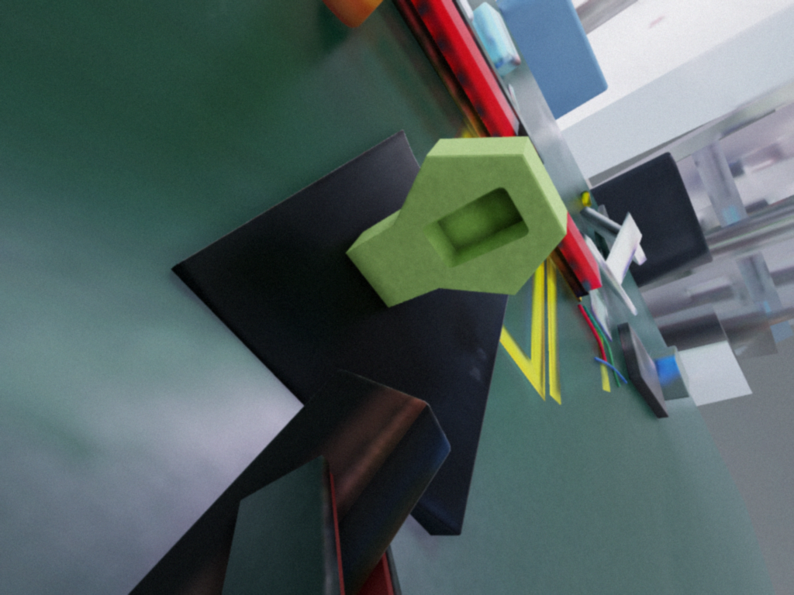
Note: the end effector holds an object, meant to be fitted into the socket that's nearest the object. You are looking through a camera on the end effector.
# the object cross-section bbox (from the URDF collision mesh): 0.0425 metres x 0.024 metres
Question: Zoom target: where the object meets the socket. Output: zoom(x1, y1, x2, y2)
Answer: zoom(260, 130, 720, 590)
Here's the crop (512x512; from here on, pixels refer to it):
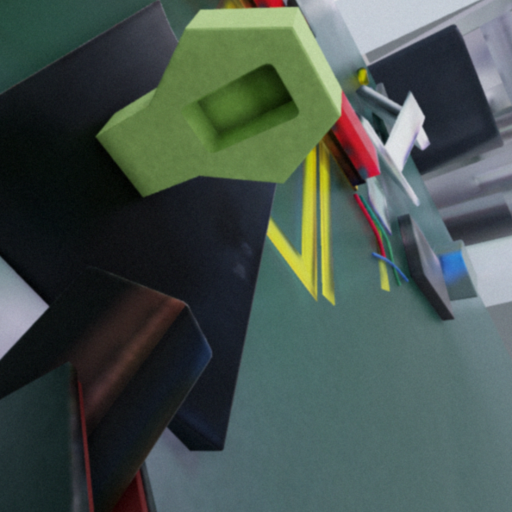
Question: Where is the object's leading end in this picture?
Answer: [148, 304]
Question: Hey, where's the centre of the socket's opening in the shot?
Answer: [237, 112]
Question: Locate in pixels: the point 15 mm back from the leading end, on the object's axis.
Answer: [116, 345]
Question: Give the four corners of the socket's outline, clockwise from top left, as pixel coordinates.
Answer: [178, 109], [270, 60], [301, 114], [209, 155]
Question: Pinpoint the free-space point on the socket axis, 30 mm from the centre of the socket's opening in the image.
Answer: [222, 149]
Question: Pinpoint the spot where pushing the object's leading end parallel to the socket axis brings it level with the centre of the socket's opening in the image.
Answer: [214, 149]
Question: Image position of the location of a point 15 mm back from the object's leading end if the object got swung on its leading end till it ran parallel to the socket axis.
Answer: [131, 347]
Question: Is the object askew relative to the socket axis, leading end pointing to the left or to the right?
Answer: Right
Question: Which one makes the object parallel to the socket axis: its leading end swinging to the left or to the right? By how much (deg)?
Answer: 15 deg left
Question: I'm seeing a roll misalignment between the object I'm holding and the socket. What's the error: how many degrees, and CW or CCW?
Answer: 16° CW
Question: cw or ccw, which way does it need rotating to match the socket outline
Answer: ccw
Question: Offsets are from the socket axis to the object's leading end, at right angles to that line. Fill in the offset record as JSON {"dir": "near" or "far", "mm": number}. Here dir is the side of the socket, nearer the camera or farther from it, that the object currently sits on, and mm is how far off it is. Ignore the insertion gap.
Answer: {"dir": "far", "mm": 21}
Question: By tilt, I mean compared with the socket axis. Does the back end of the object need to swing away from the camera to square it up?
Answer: No
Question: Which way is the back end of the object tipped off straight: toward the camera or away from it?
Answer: The back end is tipped away from the camera.
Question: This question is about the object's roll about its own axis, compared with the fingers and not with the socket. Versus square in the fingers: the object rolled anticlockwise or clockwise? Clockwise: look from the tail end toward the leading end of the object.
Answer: Clockwise
